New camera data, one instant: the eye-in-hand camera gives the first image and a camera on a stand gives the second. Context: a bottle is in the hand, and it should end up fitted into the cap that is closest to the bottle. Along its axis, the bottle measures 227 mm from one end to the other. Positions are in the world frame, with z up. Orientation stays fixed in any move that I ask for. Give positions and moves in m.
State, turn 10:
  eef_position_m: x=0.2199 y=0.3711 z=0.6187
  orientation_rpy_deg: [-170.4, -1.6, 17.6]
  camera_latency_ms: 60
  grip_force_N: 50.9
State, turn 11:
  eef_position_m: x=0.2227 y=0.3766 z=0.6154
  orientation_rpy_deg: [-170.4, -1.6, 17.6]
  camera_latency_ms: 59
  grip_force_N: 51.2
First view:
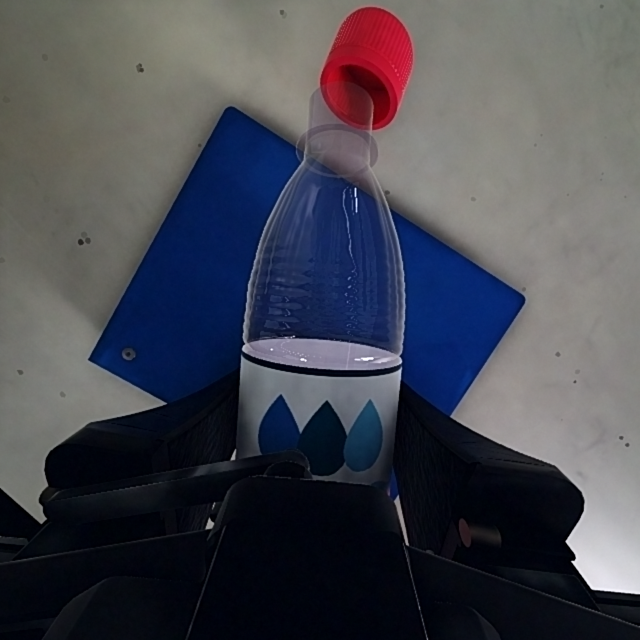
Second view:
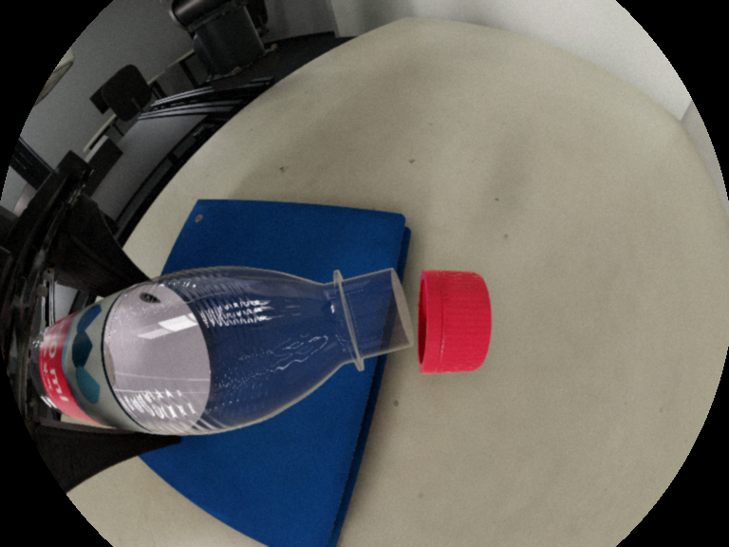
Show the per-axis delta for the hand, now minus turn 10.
x=0.0028 y=0.0055 z=-0.0033
